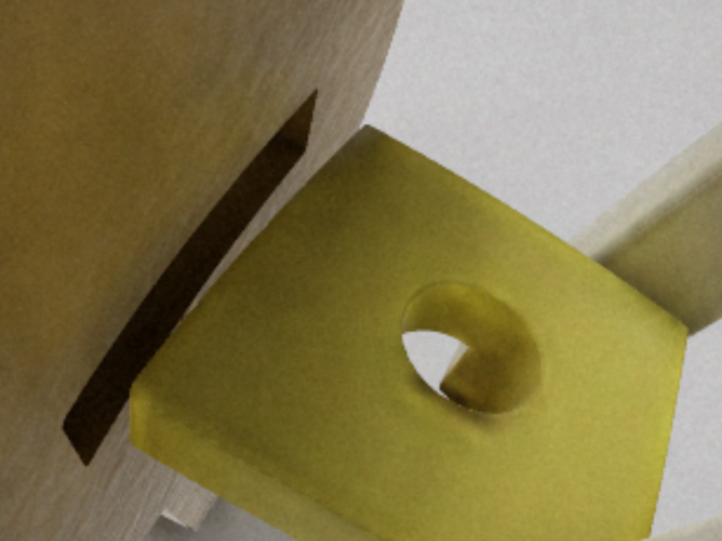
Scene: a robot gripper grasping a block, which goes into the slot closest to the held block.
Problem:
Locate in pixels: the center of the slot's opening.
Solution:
[203, 254]
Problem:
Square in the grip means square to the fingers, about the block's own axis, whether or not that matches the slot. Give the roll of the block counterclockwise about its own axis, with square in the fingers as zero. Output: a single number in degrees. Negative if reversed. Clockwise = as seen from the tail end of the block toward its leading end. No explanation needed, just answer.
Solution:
0
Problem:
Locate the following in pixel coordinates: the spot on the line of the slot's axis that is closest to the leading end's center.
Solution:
[248, 274]
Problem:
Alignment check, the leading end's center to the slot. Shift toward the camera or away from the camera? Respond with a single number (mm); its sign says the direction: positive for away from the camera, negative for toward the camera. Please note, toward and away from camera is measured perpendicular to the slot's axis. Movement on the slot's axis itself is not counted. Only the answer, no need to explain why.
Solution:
0.3
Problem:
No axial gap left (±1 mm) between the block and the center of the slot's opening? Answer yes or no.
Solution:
no
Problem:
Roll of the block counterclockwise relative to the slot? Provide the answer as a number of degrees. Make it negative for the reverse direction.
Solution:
-9
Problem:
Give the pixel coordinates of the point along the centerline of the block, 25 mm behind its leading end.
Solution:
[453, 366]
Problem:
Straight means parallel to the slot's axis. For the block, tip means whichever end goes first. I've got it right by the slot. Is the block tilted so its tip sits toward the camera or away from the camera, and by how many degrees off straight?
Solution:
Tip toward the camera, 2°
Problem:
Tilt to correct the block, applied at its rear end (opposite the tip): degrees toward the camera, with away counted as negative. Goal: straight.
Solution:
2°
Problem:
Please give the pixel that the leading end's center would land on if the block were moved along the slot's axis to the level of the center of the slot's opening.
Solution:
[213, 232]
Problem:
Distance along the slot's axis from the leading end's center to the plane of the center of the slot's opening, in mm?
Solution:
5.8 mm
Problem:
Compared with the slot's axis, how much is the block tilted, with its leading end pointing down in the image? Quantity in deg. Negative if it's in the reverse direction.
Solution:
-4
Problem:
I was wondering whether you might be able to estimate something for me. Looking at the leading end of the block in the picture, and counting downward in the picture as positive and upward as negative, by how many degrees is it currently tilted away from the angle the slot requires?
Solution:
-4°
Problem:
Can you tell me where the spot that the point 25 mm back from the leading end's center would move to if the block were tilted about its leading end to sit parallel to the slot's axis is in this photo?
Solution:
[462, 352]
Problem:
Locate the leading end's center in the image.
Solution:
[258, 253]
